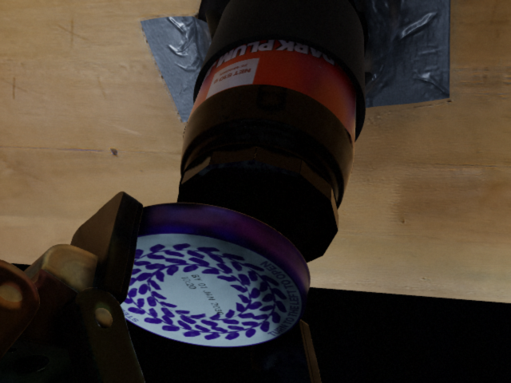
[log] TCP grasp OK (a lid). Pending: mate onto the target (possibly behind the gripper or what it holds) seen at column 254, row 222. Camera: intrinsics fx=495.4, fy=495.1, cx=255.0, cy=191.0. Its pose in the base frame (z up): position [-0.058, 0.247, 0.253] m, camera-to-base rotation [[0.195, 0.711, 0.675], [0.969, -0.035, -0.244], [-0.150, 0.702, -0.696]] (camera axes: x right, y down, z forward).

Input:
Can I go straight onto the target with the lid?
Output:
No. Tilt the lid's tail end 2° left, pivoting on its leading end. Move the lid 12.7 mm right and 6.0 mm to the far side. Then slide it straight on.

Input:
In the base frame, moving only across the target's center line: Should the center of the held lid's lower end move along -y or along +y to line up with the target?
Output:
+y

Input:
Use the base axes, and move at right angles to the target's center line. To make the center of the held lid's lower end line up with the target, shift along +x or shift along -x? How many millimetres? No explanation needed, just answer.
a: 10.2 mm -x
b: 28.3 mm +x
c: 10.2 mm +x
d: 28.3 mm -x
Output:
c

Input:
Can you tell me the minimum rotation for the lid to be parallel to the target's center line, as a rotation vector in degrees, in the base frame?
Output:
[2, -2, 0]

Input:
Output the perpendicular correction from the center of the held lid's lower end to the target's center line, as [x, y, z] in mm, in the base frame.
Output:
[10.2, 9.6, 0.0]
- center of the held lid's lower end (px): [204, 272]
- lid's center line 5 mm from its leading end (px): [201, 286]
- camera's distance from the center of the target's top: 18.2 cm
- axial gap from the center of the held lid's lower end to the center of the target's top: 30.3 mm
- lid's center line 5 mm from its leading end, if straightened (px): [200, 285]
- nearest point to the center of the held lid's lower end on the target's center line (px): [240, 291]
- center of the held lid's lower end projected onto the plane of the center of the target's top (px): [222, 203]
